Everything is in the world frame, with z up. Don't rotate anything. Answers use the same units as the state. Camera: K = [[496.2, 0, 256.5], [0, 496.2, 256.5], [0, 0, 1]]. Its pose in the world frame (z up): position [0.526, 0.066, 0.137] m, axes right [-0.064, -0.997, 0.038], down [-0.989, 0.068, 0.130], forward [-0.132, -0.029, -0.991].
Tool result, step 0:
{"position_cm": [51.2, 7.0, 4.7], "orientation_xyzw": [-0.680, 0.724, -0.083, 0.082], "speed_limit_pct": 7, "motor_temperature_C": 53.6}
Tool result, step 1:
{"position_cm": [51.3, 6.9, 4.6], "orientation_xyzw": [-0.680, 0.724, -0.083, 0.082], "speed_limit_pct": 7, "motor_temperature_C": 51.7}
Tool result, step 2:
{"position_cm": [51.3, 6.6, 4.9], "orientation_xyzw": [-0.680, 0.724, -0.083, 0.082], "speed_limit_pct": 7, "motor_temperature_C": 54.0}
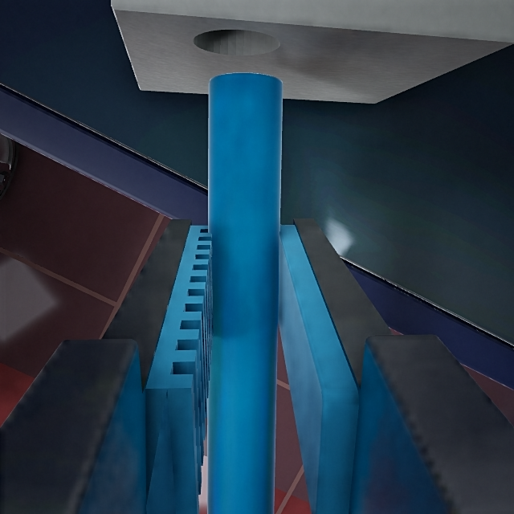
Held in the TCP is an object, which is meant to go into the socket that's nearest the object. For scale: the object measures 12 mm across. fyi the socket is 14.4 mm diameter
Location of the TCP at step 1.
[51.3, 6.9, 4.6]
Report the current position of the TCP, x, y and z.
[51.3, 6.6, 4.9]
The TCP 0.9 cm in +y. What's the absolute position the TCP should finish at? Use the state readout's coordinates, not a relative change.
[51.3, 7.5, 4.9]
